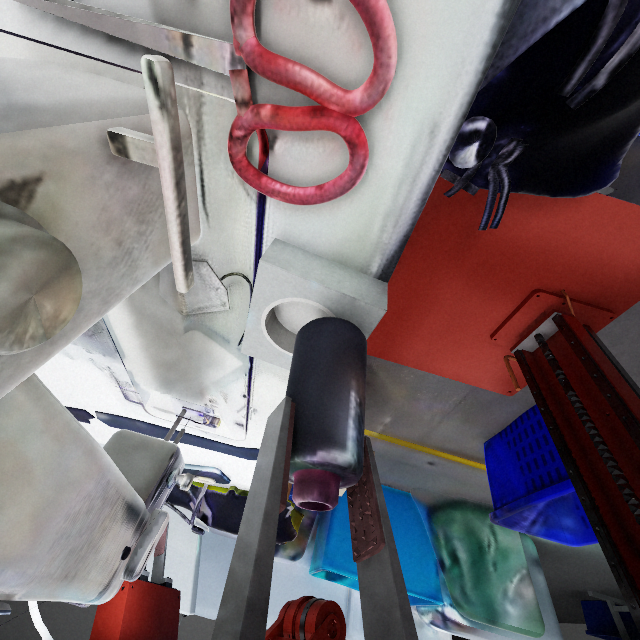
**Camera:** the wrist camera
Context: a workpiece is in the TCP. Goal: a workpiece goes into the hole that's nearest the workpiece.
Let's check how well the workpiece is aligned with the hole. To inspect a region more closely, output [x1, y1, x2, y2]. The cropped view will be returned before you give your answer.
[150, 260, 450, 560]
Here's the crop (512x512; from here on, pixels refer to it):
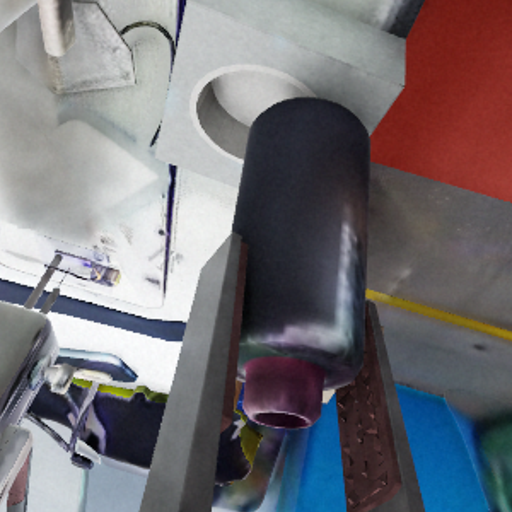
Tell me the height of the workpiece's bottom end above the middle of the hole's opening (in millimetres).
5.3 mm
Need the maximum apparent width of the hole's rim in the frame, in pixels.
130 px
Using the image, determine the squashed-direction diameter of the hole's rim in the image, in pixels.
90 px
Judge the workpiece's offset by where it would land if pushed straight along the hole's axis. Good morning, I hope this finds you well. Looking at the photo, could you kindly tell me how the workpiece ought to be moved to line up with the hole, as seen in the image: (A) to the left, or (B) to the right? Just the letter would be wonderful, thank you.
A
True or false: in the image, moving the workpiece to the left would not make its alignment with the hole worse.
True
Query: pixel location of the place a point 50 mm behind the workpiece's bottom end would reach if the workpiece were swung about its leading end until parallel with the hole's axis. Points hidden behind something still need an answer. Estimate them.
[288, 234]
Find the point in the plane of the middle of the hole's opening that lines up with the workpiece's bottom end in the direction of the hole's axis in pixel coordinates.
[311, 130]
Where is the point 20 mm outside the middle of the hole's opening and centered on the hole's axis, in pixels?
[247, 153]
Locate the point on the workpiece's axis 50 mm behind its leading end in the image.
[299, 237]
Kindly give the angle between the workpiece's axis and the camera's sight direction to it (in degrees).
47°
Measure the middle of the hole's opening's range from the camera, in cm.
21.6 cm
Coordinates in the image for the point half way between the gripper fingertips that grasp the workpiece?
[290, 289]
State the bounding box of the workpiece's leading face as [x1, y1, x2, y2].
[252, 95, 367, 175]
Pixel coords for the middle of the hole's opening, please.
[258, 122]
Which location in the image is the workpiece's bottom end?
[309, 138]
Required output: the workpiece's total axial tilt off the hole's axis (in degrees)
5°
